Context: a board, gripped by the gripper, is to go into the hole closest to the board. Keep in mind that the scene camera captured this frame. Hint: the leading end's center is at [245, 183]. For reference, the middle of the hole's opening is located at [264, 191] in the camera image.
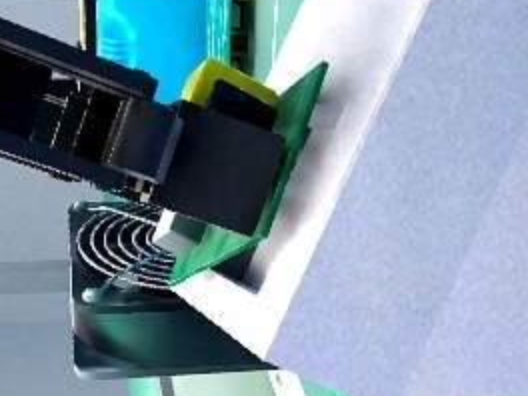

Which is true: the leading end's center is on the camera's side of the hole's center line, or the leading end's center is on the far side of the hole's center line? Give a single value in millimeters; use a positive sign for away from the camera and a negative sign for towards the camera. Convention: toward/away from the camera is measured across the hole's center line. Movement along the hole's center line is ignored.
-0.3
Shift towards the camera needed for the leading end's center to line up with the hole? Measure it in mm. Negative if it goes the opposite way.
-0.3
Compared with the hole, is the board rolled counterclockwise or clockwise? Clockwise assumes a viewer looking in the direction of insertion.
Counterclockwise
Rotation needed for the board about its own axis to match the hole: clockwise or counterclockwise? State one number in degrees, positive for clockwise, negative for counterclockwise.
20
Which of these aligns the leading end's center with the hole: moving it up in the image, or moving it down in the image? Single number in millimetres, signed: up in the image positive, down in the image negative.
0.3
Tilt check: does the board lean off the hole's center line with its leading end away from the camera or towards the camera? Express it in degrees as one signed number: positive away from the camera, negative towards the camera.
1
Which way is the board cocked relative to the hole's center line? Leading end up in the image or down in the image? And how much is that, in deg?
1° down
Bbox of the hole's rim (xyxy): [198, 100, 348, 296]
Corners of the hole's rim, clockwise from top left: [271, 108], [348, 100], [257, 296], [198, 263]
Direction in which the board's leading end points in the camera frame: [0.85, 0.43, 0.30]
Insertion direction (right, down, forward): [0.87, 0.41, 0.28]
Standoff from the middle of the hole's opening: 4.2 mm
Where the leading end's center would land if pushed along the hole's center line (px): [264, 192]
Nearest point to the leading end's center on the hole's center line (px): [246, 181]
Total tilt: 1°
